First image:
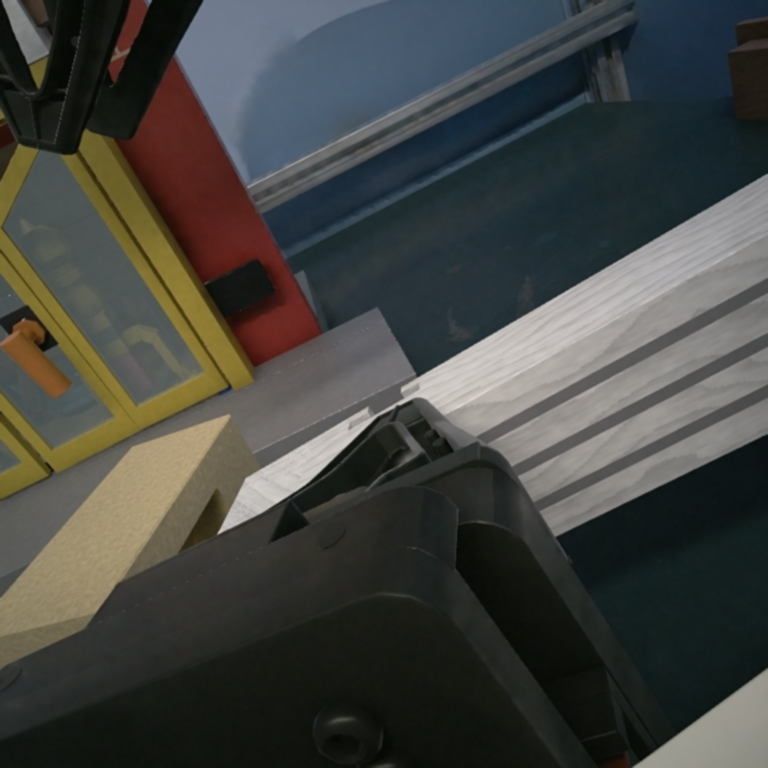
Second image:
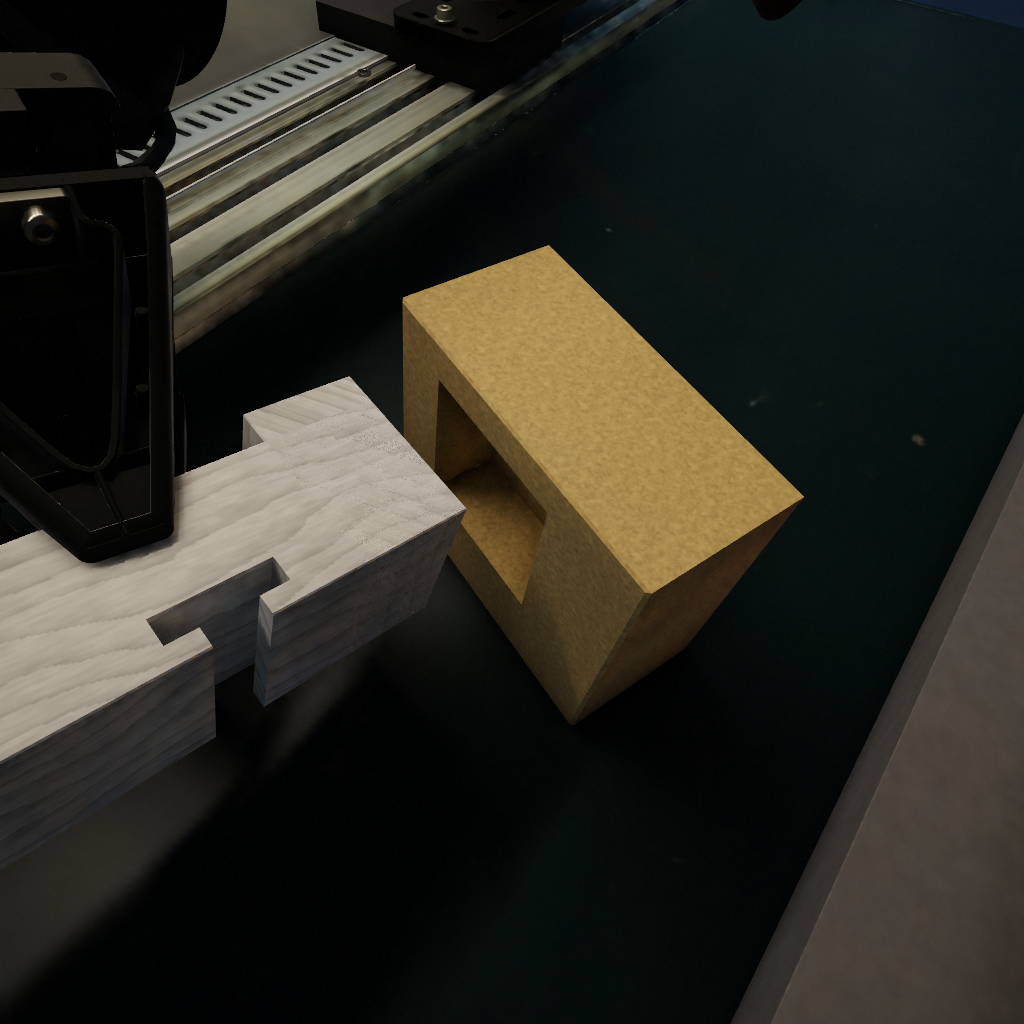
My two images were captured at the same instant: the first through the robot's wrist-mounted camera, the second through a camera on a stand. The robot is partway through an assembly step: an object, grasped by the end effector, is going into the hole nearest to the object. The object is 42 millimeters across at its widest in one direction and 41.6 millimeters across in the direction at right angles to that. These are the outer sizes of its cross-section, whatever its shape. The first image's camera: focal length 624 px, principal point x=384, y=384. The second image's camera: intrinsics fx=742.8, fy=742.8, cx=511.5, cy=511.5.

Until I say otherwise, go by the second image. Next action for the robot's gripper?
Tilt the object's tail end 12° to the far side, pivoting on its leading end. Roll it 4° counterclockwise, as seen from its tail end. Move the object 10 mm toward the bottom of the picture and 3 mm to the far side. Then guide it straight in.

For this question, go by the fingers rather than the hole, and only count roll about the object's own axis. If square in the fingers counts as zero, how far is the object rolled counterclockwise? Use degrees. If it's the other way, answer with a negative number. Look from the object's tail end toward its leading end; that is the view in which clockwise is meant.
-1
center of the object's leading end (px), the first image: x=272, y=571
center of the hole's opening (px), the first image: x=226, y=587
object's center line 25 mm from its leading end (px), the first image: x=346, y=532
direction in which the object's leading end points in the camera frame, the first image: [-0.84, 0.49, 0.23]
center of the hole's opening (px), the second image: x=482, y=497
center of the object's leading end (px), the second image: x=389, y=497
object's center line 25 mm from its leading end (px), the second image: x=296, y=543
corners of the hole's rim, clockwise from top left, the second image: x=438, y=379, x=547, y=513, x=521, y=604, x=433, y=486
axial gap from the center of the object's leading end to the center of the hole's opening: 22 mm
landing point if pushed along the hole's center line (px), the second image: x=468, y=460
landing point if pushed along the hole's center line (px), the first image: x=206, y=588

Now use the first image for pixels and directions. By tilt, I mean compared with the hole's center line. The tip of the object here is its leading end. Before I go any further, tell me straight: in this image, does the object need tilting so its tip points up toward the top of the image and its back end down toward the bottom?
Yes

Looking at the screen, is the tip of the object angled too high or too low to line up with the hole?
Too low
